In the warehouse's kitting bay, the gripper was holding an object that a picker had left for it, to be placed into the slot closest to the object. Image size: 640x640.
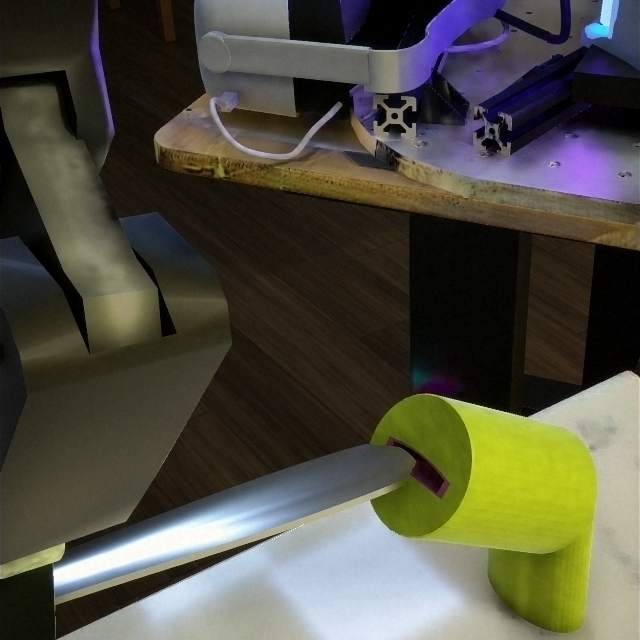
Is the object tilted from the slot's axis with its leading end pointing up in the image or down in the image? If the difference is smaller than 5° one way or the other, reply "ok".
up

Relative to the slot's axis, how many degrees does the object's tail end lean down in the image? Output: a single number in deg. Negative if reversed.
+24

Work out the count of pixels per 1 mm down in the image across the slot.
4.3

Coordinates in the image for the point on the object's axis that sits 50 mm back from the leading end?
(221, 520)

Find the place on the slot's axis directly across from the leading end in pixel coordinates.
(404, 462)

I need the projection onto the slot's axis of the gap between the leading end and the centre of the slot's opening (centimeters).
0.43 cm

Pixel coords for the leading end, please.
(406, 455)

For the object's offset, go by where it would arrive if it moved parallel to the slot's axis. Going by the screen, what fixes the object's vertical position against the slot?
Bring it lower

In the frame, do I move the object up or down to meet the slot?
down

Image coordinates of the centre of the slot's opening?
(416, 464)

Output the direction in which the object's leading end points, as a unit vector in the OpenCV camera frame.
[0.82, -0.21, 0.53]

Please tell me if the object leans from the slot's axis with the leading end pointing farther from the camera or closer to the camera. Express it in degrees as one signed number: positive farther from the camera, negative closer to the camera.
-9

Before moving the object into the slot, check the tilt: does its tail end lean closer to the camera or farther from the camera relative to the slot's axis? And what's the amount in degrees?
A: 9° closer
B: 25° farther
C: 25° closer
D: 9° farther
D

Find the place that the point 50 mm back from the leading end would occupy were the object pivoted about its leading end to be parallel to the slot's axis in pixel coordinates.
(242, 424)

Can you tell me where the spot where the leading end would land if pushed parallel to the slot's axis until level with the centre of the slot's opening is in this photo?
(419, 458)

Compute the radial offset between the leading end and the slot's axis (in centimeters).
0.17 cm
